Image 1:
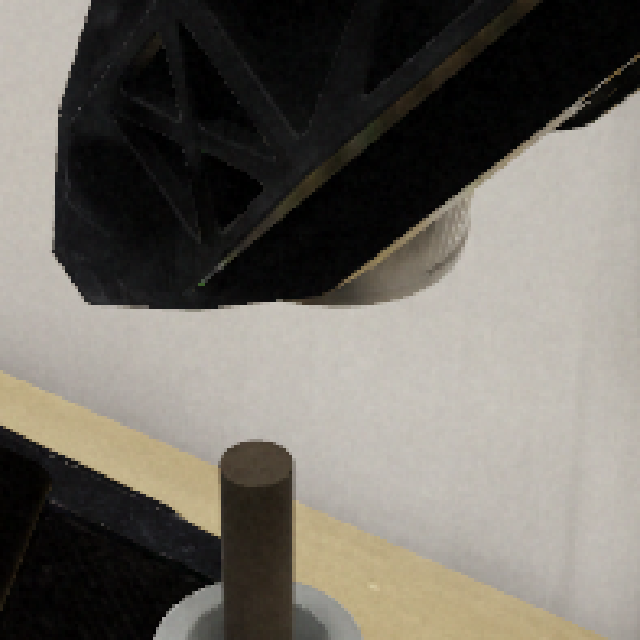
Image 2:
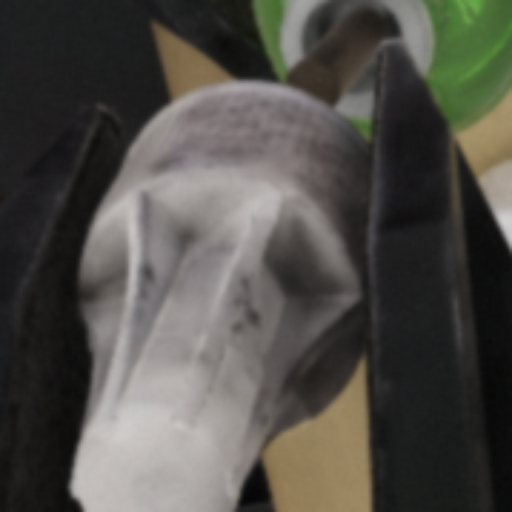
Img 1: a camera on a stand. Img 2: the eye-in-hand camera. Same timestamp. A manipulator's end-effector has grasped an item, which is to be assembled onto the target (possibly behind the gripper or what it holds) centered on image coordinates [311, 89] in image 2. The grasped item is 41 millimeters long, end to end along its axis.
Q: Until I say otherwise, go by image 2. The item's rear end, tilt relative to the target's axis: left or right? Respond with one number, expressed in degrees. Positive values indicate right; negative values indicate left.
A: 6
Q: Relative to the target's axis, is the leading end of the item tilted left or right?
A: Left
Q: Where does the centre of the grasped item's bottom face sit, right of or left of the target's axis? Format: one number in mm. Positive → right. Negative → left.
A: 1
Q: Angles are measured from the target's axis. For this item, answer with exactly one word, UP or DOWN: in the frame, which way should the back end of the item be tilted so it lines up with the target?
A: UP
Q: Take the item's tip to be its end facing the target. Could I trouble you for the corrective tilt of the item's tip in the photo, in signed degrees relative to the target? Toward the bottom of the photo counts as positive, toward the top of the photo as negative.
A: +7°
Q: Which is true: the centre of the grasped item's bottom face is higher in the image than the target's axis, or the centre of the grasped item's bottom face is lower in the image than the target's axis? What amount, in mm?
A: Lower, 4 mm
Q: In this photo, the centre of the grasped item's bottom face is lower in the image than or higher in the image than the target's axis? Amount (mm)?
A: Lower, 4 mm
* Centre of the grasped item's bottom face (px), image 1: (301, 206)
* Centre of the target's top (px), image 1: (256, 461)
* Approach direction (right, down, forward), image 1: [-0.01, 0.79, 0.62]
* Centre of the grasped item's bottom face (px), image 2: (255, 213)
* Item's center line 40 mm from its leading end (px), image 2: (153, 485)
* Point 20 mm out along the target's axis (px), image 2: (266, 139)
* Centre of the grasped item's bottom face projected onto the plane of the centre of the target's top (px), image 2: (323, 127)
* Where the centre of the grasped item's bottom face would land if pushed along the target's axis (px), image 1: (300, 478)
